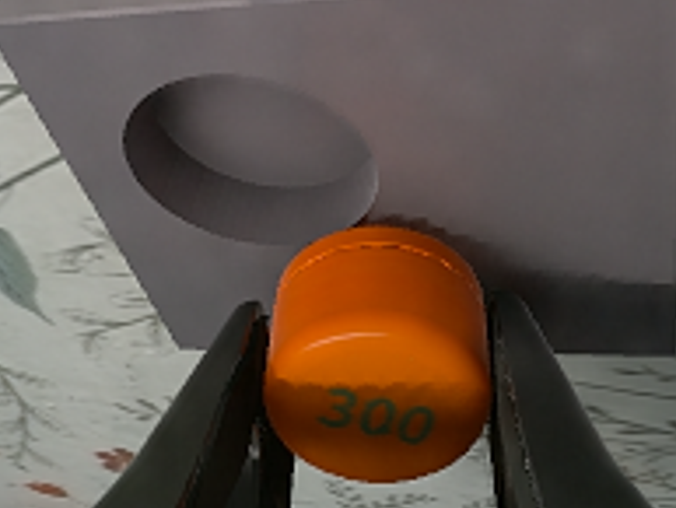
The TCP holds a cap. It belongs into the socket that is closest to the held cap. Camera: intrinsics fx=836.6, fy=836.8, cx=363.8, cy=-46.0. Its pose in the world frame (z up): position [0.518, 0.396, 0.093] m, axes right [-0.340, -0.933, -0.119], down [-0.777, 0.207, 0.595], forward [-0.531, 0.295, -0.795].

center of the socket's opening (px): (249, 167)
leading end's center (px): (379, 306)
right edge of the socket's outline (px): (376, 191)
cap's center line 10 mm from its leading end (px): (378, 363)
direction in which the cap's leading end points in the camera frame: [0.03, -0.39, 0.92]
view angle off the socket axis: 53 deg
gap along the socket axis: 6.4 mm
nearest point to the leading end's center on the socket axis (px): (238, 205)
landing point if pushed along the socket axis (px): (383, 267)
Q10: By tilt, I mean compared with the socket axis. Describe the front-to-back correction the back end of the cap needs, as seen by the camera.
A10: Leaning away from the camera
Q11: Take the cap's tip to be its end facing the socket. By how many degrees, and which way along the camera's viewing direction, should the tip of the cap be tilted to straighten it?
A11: 14° toward the camera
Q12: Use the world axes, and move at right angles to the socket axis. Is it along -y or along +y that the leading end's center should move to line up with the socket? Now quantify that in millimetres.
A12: 10.9 mm +y
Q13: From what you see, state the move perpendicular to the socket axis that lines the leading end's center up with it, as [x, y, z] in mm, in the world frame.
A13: [26.0, 10.9, 0.0]
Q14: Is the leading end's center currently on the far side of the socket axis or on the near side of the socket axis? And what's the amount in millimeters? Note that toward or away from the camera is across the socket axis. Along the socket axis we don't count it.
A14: 17.7 mm to the far side
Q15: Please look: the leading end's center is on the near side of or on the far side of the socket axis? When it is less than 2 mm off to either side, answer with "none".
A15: far side
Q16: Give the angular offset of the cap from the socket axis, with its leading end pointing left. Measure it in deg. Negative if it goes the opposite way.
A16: +3
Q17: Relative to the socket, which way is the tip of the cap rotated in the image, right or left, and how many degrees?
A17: Left, 3 degrees
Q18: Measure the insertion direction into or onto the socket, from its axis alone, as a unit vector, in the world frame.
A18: [0.00, 0.00, -1.00]
